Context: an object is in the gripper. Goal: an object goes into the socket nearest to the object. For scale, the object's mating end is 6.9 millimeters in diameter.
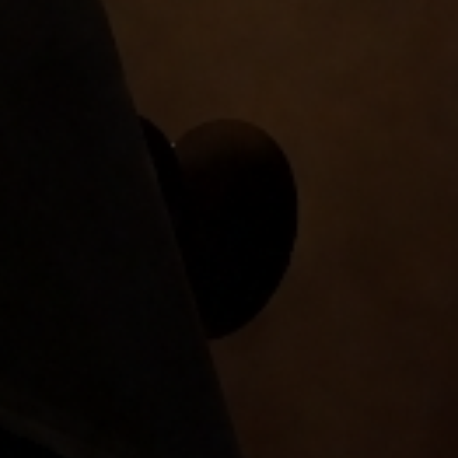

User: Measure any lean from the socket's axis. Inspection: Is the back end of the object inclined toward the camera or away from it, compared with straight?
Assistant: The back end is inclined 18° toward the camera.
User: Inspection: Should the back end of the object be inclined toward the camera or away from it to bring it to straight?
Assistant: The back end should be inclined 18° away from the camera.
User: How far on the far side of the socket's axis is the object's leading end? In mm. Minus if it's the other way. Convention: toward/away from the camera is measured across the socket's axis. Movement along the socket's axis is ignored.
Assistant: -2.6
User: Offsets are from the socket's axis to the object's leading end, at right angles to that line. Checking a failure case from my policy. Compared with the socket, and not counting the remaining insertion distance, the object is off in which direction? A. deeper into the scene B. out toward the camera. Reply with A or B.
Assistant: B
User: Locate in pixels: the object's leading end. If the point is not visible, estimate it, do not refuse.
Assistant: (115, 192)
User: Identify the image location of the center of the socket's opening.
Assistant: (211, 227)
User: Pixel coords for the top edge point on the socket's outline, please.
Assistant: (244, 119)
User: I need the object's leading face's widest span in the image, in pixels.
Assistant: 167 px
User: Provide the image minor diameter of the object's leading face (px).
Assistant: 144 px
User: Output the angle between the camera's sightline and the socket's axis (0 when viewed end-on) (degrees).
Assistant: 47°
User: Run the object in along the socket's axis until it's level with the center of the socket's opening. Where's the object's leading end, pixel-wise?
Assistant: (256, 241)
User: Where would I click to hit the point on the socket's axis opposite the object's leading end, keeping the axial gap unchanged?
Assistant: (72, 179)
